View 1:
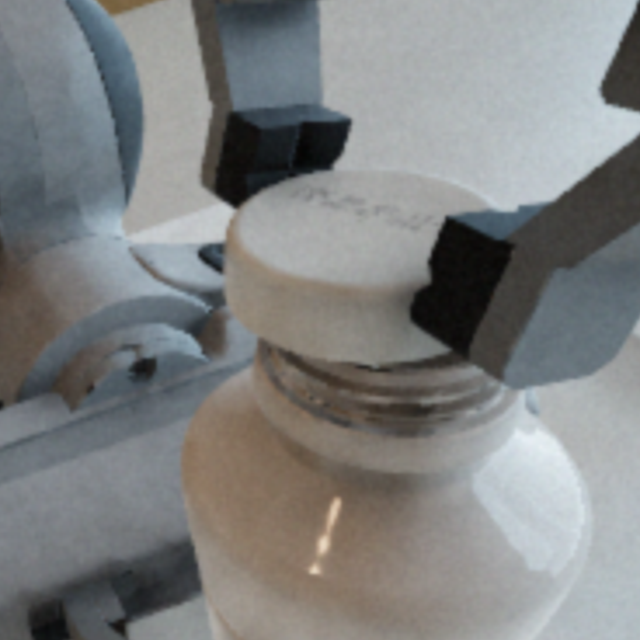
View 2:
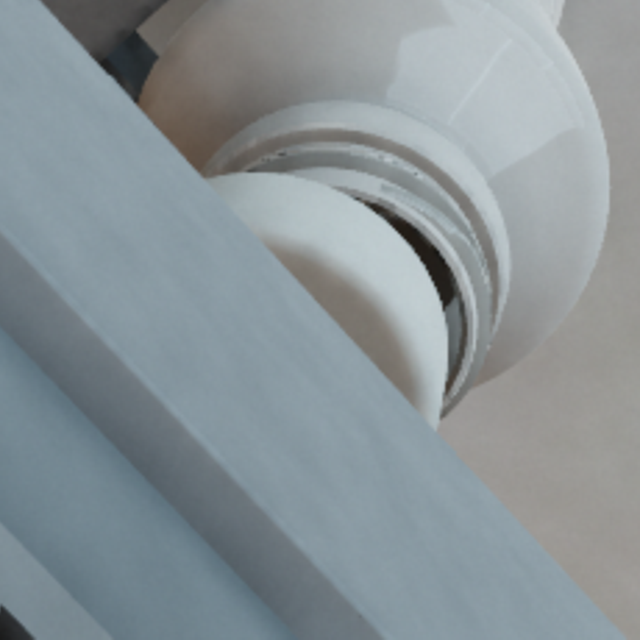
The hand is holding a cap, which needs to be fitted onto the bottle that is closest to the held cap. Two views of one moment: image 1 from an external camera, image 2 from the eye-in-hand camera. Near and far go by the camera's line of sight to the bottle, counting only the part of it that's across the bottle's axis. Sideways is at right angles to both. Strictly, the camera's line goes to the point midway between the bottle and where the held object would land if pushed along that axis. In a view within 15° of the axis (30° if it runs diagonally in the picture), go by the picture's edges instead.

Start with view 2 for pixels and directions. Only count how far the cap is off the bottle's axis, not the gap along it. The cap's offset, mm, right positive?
-5.2 mm

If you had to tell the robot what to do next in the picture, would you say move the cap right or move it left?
I'd say move it right.

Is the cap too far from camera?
Yes
